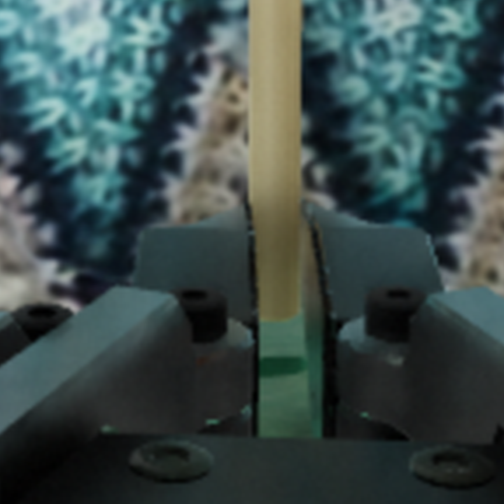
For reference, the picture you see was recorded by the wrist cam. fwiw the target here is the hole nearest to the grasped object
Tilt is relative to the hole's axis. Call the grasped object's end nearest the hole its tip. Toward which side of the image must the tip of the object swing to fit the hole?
Right
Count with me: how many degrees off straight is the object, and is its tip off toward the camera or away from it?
3 degrees, toward the camera.
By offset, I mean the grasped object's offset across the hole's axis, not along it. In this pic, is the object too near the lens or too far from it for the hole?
Too far
